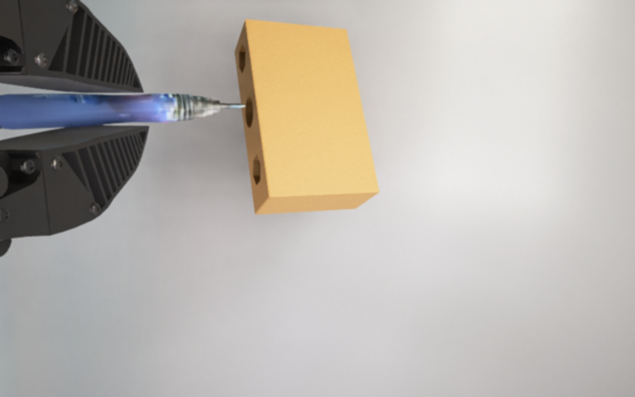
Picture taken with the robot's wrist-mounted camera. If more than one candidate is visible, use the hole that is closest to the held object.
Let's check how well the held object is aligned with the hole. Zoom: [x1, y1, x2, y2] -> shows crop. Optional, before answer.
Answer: [90, 10, 260, 180]
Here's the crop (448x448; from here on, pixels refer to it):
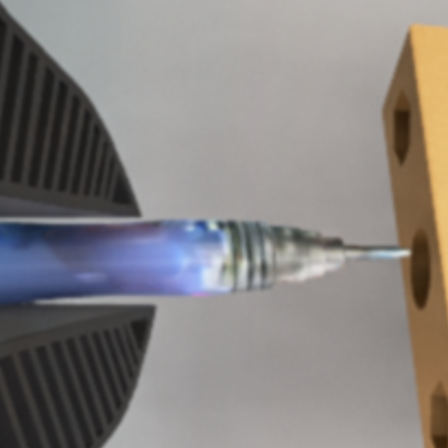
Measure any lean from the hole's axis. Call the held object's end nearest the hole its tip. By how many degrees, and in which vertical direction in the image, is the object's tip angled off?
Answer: 3° up
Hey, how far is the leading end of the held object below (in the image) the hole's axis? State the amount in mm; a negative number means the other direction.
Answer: -2.7
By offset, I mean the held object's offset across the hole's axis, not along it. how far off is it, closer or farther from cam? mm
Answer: closer, 7.2 mm
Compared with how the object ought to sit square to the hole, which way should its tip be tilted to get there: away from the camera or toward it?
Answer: Toward it
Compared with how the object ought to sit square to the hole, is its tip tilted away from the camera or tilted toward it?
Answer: Away from the camera
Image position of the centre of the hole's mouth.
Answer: (420, 269)
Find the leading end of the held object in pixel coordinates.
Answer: (410, 252)
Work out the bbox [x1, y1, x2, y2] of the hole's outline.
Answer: [410, 227, 430, 309]
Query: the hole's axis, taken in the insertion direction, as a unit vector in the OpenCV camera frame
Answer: [0.92, -0.04, 0.38]
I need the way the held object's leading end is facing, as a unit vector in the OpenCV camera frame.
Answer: [0.91, -0.11, 0.41]
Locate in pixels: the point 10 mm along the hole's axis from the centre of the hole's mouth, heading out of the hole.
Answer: (359, 267)
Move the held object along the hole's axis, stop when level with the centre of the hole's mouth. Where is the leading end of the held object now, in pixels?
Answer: (431, 252)
